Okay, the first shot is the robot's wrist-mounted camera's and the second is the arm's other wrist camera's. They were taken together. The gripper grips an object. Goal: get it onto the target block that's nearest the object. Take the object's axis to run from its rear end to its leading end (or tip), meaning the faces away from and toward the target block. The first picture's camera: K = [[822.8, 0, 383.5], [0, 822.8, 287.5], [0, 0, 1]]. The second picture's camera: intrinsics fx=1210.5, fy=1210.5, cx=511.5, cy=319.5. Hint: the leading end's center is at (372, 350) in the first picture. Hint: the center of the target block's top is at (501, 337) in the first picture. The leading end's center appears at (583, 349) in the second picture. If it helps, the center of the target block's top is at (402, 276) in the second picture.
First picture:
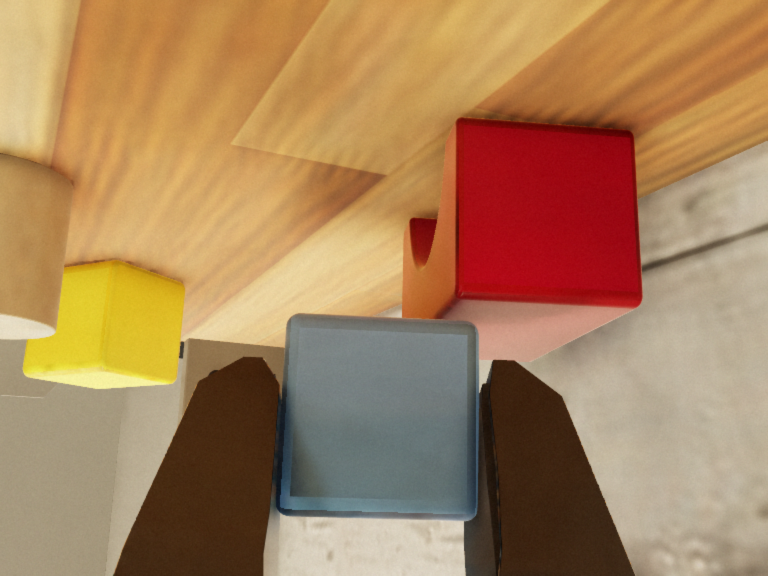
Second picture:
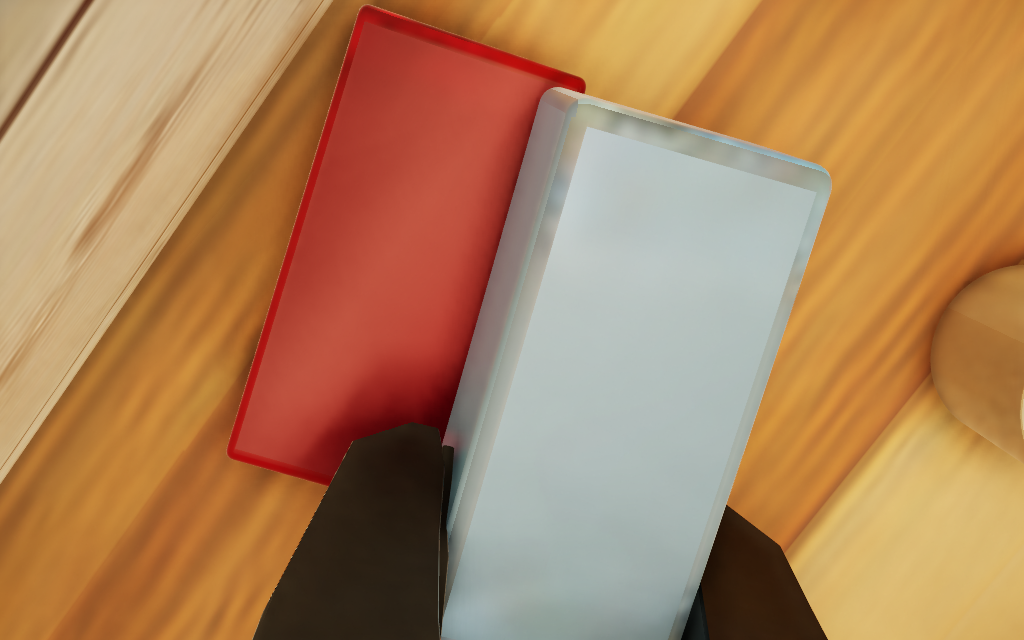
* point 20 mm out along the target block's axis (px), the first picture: (502, 447)
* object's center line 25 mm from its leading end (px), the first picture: (367, 494)
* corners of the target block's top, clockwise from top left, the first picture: (455, 295), (647, 305), (532, 365), (399, 359)
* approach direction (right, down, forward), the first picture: [0.02, -0.97, 0.25]
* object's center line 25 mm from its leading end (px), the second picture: (617, 407)
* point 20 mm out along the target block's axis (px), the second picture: (400, 309)
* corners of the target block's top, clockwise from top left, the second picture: (357, 3), (591, 84), (442, 523), (220, 460)
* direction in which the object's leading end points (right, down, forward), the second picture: [-0.09, -0.22, 0.97]
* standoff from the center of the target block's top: 3.8 mm
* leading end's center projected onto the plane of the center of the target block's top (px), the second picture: (579, 342)
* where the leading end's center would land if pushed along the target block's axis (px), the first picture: (372, 330)

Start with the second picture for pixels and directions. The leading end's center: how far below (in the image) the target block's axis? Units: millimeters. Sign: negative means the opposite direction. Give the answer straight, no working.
8.9

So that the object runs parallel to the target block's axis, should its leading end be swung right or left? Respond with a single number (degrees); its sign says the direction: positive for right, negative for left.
0

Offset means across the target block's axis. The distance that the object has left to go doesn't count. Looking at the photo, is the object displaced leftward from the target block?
No

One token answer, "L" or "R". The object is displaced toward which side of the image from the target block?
R

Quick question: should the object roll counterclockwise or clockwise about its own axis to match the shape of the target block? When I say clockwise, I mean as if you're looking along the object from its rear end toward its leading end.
clockwise

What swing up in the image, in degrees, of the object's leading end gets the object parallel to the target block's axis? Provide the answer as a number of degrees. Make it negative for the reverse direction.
0

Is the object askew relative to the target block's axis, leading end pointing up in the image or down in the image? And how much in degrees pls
0°

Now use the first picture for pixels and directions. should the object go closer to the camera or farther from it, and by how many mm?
farther from the camera, 5.6 mm
